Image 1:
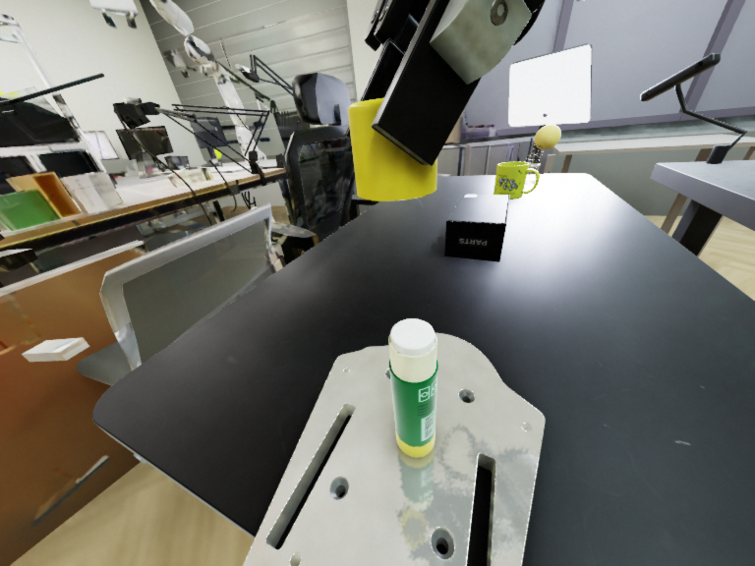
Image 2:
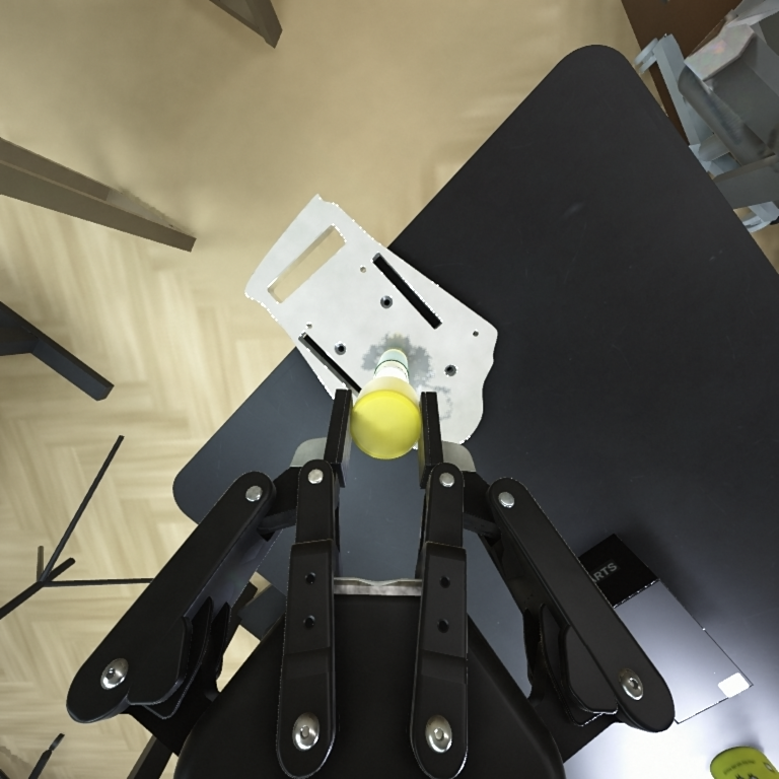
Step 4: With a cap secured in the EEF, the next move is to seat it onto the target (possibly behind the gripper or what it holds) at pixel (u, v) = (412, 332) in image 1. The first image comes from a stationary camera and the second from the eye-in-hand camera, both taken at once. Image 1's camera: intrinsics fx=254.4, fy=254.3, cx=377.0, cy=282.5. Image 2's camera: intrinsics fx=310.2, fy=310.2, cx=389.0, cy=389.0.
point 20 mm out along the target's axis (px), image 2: [389, 389]
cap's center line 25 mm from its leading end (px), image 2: [385, 422]
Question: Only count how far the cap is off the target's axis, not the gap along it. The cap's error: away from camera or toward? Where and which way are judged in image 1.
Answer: Toward the camera.
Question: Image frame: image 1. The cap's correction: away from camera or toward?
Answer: Away from the camera.
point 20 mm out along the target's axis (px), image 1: [411, 302]
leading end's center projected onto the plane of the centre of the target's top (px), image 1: [403, 333]
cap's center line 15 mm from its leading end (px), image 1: [394, 148]
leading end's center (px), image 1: [396, 191]
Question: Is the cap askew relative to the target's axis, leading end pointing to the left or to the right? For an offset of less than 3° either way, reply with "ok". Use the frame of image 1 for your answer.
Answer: ok
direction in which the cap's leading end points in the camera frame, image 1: [0.08, 0.85, 0.52]
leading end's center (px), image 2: [387, 406]
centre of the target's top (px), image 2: [390, 383]
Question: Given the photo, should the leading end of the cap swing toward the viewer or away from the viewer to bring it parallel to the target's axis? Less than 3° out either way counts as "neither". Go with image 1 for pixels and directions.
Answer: neither
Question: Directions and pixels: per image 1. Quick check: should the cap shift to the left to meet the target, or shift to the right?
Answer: It should shift to the right.
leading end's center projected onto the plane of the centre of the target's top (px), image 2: [391, 377]
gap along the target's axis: 76.1 mm
